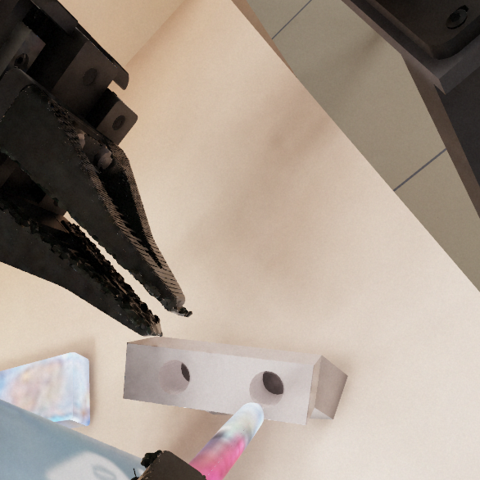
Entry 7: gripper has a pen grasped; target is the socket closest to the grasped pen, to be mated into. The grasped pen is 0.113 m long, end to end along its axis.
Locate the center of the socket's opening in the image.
(266, 389)

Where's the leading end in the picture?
(257, 408)

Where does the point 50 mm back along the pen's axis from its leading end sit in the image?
(224, 448)

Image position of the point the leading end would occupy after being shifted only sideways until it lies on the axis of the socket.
(264, 390)

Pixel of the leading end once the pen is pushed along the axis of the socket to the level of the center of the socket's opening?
(259, 406)

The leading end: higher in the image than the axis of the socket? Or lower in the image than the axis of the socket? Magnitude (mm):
lower, 7.4 mm

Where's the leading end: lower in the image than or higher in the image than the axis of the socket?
lower

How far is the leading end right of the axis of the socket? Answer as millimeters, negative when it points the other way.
-2.7

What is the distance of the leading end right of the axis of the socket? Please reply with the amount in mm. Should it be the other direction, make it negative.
-2.7

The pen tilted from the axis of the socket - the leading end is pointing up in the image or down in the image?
up

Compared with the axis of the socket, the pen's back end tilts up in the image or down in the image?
down

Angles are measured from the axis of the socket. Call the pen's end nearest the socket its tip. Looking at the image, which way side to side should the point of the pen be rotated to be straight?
Left

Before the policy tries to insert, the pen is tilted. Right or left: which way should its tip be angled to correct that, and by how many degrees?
Left, 3 degrees
